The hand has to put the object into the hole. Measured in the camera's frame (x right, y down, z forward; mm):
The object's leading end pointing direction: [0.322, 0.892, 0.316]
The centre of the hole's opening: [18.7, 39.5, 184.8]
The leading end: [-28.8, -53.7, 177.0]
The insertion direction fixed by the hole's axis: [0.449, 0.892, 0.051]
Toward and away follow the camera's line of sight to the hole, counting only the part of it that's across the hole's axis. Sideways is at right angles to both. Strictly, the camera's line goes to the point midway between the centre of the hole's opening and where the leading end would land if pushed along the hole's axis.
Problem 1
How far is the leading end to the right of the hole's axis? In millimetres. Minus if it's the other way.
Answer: -0.5
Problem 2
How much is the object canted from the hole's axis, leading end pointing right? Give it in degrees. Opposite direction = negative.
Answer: -6.4
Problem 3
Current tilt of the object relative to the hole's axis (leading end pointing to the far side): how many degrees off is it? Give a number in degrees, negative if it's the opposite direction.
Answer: 15.7
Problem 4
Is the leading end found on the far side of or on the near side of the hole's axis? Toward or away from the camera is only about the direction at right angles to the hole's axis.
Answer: near side
